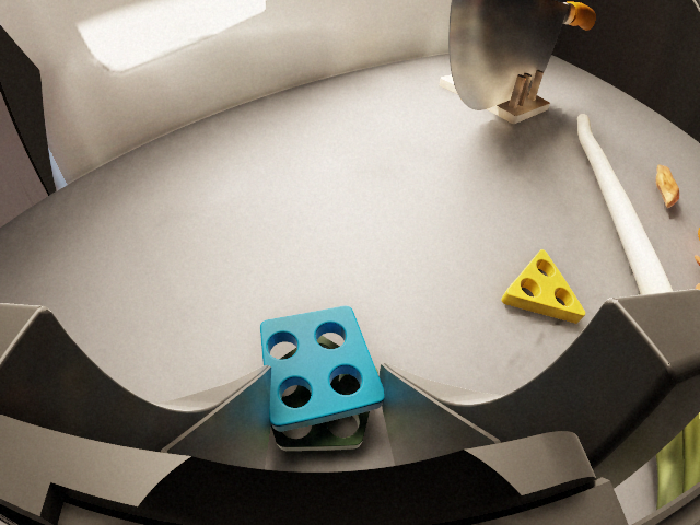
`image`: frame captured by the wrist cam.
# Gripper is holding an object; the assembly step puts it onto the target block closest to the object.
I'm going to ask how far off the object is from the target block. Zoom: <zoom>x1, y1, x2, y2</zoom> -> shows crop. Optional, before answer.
<zoom>200, 270, 410, 480</zoom>
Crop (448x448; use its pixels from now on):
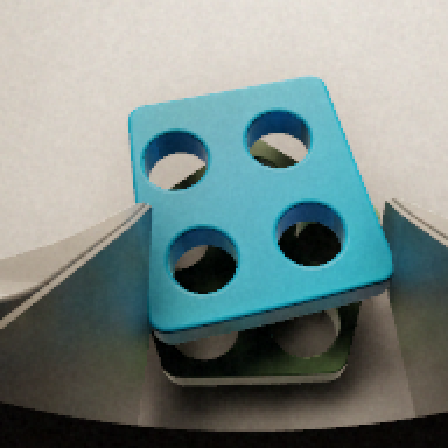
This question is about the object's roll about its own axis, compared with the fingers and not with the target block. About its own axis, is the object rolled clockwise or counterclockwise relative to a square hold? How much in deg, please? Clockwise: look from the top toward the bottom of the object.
Counterclockwise, 13°
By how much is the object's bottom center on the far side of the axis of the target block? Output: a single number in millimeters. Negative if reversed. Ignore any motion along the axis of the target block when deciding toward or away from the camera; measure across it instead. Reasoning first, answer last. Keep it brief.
Bottom at (247, 211), target block at (252, 260)
Gap along the axis ≈ 5.6 mm
Pushed straight on, it lands at (248, 222)
Its miss has a component of 38.0 px away from the camera
Scale that way ≈ 4.82 px/mm
Offset = 38.0 / 4.82 = 7.9 mm
Final answer: 7.9
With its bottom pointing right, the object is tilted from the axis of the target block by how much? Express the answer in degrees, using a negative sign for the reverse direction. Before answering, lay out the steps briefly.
Bottom at (247, 211)
10 mm back along its center line: (245, 188)
If it were straight, that would be at (246, 189)
The difference has a component of 0.7 px left
At about 5.71 px/mm, that's 0.7 / 5.71 = 0.1 mm
Its top leans asin(0.1 / 10) = 1° that way, so its bottom points right
Final answer: 1
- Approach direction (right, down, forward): [-0.06, 0.65, 0.76]
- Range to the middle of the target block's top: 14.7 cm
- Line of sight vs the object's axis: 24°
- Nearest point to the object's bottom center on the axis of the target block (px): (251, 250)
